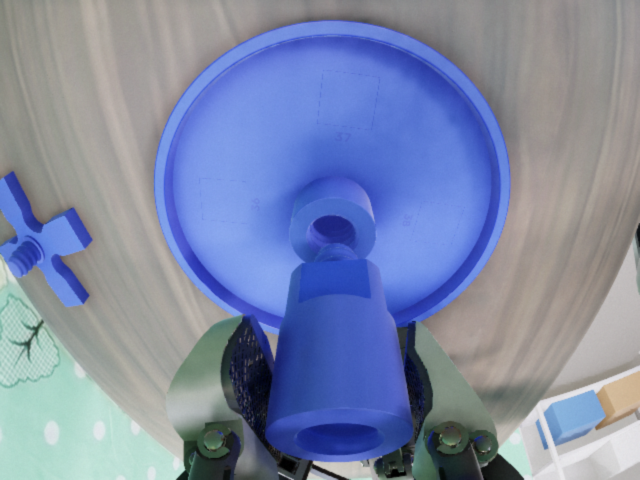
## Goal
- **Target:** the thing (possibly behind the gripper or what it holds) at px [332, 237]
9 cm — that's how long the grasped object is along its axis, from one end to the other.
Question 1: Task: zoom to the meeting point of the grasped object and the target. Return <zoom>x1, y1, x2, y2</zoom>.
<zoom>200, 130, 480, 410</zoom>
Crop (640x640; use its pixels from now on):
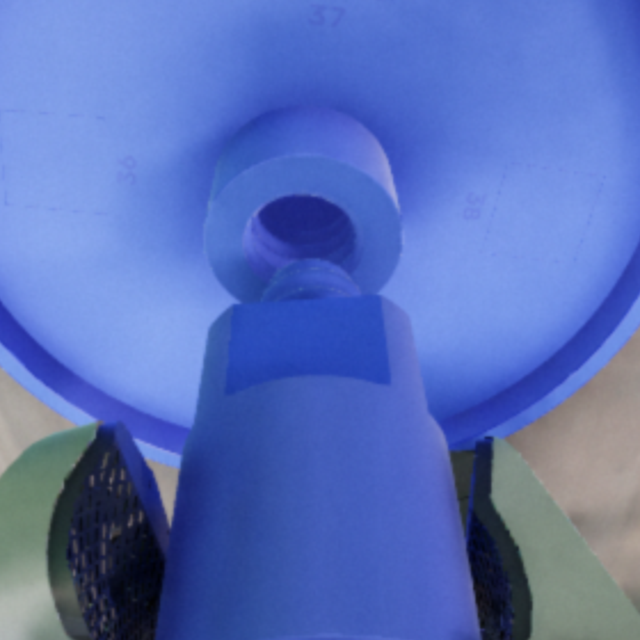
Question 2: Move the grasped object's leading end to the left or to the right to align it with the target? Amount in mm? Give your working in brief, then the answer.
Leading end at (311, 289), target at (303, 245)
Gap along the axis ≈ 8.8 mm
Pushed straight in, it lands at (310, 265)
Its miss has a component of 7.1 px to the right
Scale that way ≈ 4.59 px/mm
Offset = 7.1 / 4.59 = 1.5 mm
Final answer: Left, 1.5 mm
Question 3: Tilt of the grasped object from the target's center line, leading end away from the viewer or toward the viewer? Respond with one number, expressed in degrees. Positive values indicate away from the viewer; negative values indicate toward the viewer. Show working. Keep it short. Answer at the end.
Leading end at (311, 289)
50 mm back along its center line: (315, 474)
If it were straight, that would be at (314, 476)
The difference has a component of 2.2 px toward the viewer
At about 3.88 px/mm, that's 2.2 / 3.88 = 0.6 mm
Its back end leans asin(0.6 / 50) = 1° that way, so its leading end points away from the viewer
Final answer: +1
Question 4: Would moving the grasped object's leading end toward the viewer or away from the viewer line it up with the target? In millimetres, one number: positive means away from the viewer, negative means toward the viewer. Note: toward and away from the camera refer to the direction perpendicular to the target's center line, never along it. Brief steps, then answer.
Leading end at (311, 289), target at (303, 245)
Gap along the axis ≈ 8.8 mm
Pushed straight in, it lands at (310, 265)
Its miss has a component of 19.9 px away from the viewer
Scale that way ≈ 3.79 px/mm
Offset = 19.9 / 3.79 = 5.3 mm
Final answer: -5.3
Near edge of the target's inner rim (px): (302, 193)
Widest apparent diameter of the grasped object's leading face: 84 px
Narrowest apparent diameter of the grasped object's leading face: 67 px
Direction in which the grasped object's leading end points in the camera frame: [0.02, -0.55, 0.84]
